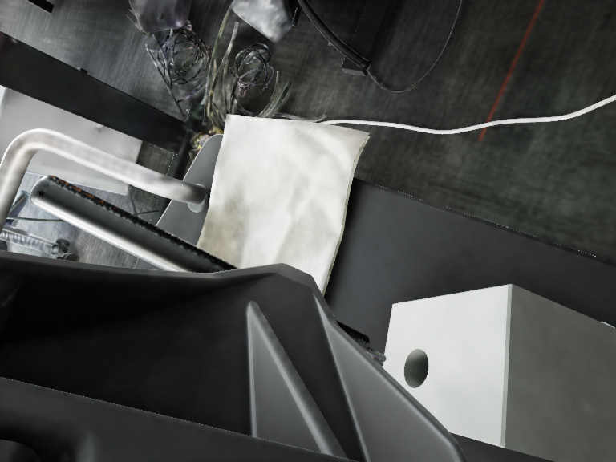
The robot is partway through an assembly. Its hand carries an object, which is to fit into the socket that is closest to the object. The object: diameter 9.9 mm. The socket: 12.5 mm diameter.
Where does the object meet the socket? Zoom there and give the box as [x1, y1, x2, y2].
[340, 300, 470, 430]
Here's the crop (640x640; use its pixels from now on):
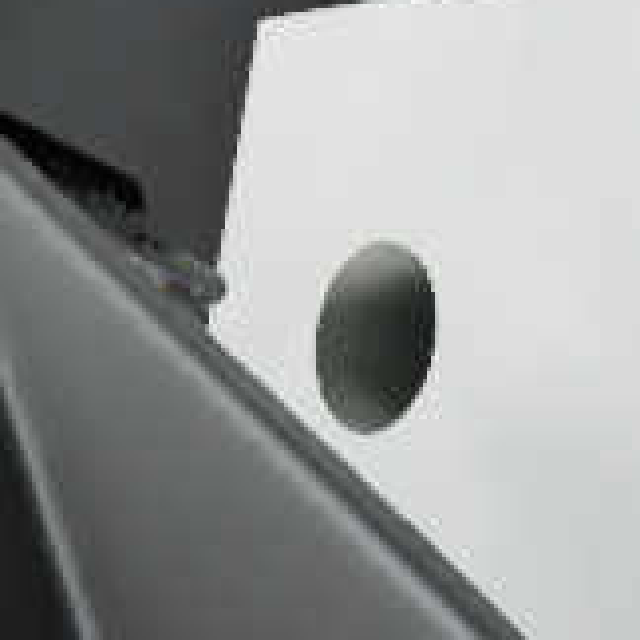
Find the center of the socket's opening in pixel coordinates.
(373, 335)
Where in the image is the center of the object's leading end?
(223, 294)
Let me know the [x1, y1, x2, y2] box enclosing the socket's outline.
[314, 239, 436, 433]
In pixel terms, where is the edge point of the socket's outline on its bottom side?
(351, 432)
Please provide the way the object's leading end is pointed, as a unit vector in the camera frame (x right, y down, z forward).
[0.85, 0.48, 0.24]
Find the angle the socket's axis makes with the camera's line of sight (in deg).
53
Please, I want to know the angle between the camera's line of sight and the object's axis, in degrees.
58
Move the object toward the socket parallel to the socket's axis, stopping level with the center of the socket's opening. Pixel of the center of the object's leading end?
(385, 346)
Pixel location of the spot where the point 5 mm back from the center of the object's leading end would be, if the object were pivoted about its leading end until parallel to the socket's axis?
(156, 273)
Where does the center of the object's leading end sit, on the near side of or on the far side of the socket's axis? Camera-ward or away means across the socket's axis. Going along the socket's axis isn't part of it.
near side
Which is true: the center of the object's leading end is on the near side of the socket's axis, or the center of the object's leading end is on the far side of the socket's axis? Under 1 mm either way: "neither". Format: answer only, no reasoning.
near side
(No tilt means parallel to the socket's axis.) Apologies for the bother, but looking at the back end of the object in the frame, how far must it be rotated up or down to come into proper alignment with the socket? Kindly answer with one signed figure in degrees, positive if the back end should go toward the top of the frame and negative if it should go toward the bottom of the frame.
-8°
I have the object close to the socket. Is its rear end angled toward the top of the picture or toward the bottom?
Top
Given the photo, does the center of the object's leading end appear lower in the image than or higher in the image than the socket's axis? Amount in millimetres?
0.4 mm lower
